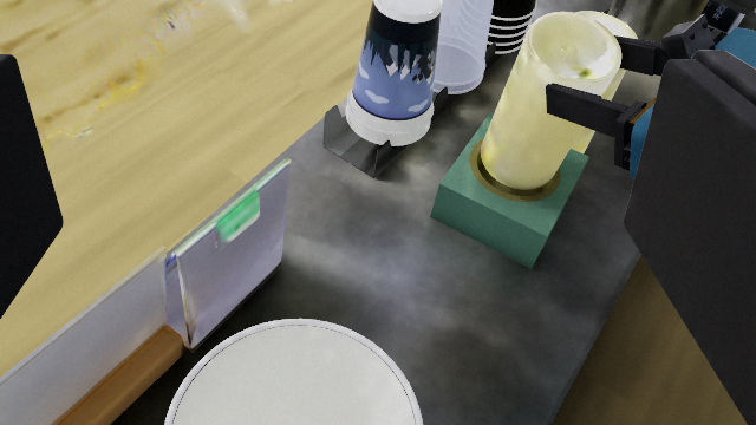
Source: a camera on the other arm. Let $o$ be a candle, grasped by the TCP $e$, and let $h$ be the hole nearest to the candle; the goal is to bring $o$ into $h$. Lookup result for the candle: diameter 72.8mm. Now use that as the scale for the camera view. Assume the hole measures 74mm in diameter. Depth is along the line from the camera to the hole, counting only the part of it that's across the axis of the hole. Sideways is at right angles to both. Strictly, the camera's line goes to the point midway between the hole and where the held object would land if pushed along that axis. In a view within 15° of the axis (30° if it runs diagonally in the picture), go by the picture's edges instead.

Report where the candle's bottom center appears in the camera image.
(518, 158)
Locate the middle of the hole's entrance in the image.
(515, 166)
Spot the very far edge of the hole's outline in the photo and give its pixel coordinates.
(524, 142)
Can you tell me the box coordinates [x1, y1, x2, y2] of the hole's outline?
[477, 138, 553, 196]
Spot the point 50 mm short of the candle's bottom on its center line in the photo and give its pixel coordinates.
(534, 125)
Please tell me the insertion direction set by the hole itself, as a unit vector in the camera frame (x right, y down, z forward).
[-0.11, 0.62, 0.77]
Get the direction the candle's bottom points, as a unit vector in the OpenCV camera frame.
[-0.11, 0.51, 0.86]
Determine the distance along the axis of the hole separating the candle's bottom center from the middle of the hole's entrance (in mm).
12.6 mm
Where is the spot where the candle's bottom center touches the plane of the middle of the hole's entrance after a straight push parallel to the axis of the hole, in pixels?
(514, 167)
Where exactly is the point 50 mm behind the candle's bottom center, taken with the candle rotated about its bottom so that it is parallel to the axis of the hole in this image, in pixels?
(533, 119)
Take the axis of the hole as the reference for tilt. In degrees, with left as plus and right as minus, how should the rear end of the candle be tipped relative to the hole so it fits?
+3°
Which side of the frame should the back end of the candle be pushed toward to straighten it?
Left
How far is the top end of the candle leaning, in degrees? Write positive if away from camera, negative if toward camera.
-8°
